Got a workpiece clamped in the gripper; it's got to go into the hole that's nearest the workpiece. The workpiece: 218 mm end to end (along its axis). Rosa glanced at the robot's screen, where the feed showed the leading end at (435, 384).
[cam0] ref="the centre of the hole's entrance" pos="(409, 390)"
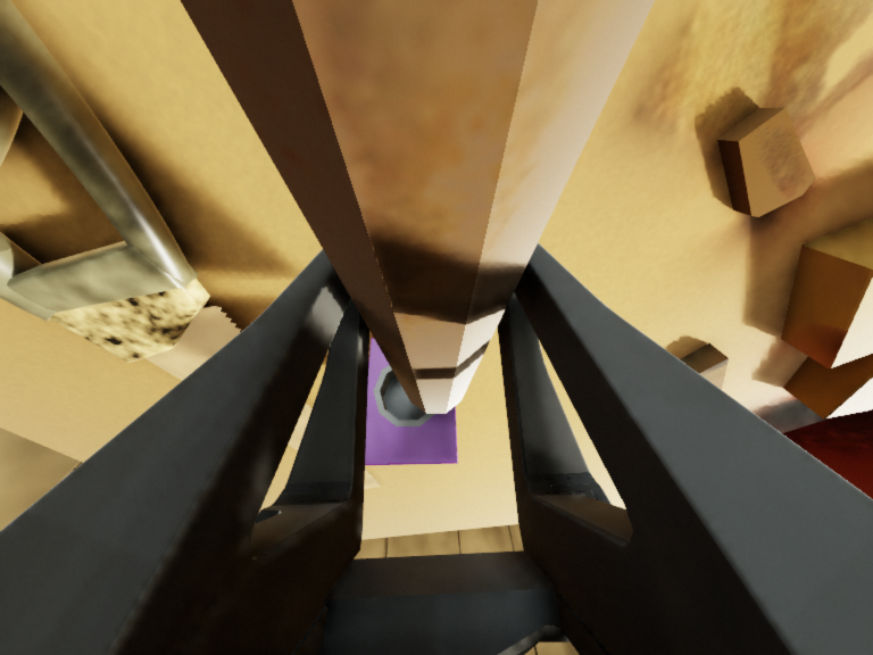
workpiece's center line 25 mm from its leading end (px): (435, 373)
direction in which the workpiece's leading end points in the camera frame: [0.00, 0.42, 0.91]

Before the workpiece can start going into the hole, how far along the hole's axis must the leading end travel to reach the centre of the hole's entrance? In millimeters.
Hard to tell from nearly end-on: roughly 11 to 30 mm. A side view would help.
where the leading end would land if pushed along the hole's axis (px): (434, 389)

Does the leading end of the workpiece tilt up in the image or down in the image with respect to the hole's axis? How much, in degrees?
0°

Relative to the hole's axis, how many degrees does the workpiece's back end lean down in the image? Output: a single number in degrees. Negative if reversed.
0

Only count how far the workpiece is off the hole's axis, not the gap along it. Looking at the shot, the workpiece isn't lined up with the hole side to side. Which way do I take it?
Left

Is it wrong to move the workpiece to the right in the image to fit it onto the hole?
Yes

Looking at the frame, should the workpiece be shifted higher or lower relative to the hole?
Lower

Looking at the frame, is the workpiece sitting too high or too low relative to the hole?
Too high
